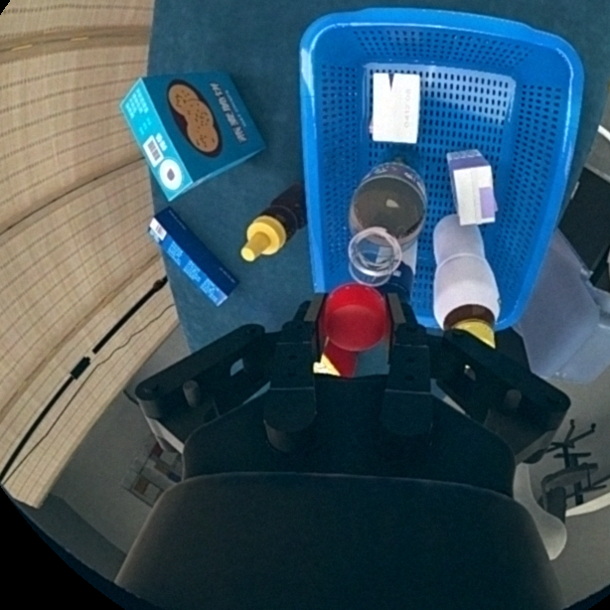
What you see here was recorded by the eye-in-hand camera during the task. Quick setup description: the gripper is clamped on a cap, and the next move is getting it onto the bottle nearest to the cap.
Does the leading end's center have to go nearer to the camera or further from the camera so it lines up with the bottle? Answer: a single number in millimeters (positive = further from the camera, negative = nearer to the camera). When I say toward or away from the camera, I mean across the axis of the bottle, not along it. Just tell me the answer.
-8.1
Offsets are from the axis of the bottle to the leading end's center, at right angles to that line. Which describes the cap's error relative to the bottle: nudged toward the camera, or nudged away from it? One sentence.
It's nudged away from the camera.
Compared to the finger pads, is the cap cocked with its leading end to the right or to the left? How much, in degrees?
1° left
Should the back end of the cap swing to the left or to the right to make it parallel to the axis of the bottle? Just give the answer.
left
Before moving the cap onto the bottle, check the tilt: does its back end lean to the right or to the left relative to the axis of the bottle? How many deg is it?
9° right
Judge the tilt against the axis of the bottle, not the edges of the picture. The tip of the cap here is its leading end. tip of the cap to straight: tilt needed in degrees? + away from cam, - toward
-12°
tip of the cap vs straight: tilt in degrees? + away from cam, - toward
+12°
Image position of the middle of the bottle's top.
[369, 269]
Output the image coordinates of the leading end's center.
[355, 309]
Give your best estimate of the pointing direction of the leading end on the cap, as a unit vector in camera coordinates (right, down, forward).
[0.01, -0.37, 0.93]
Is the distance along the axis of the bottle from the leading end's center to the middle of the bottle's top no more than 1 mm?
no
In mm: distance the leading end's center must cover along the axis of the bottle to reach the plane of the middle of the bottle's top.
26.1 mm
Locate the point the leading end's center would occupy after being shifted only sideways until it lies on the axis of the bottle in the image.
[360, 298]
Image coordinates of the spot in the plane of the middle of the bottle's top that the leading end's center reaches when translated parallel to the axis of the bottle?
[365, 279]
